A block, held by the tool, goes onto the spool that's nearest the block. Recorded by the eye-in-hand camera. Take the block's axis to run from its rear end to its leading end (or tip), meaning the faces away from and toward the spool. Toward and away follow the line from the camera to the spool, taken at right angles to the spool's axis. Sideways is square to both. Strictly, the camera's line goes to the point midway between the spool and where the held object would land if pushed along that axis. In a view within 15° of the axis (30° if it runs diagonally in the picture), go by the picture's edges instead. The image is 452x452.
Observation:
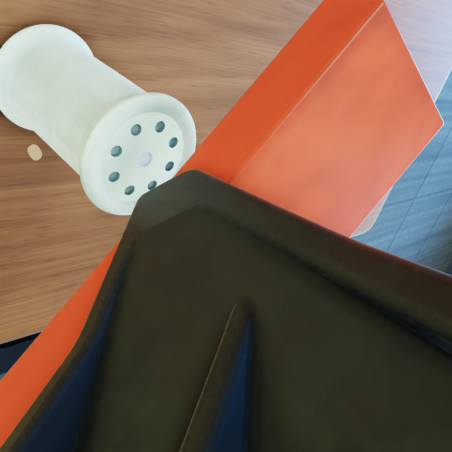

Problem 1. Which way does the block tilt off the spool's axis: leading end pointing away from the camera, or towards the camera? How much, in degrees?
18° away

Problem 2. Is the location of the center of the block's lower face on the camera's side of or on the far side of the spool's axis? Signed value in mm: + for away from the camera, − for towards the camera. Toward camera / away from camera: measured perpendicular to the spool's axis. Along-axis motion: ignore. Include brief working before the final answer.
Leading end at (207, 239), spool at (145, 159)
Gap along the axis ≈ 28.7 mm
Pushed straight on, it lands at (124, 167)
Its miss has a component of 10.5 px towards the camera
Scale that way ≈ 3.44 px/mm
Offset = 10.5 / 3.44 = 3.1 mm
Final answer: -3.1

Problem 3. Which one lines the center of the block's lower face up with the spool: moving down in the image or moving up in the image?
Up
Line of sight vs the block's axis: 38°
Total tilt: 18°
